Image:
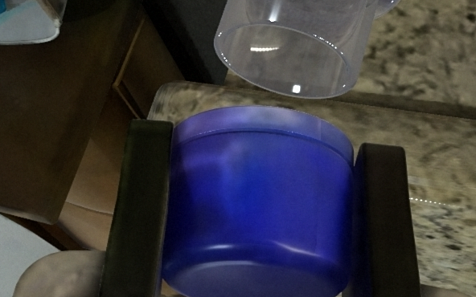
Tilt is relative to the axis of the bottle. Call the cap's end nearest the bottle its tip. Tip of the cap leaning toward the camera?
No

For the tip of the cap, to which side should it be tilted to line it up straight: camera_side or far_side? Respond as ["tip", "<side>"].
["tip", "camera_side"]

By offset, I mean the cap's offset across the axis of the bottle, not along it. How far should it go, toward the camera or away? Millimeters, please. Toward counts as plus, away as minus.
+2 mm

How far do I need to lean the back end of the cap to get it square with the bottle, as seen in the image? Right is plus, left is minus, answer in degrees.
-12°
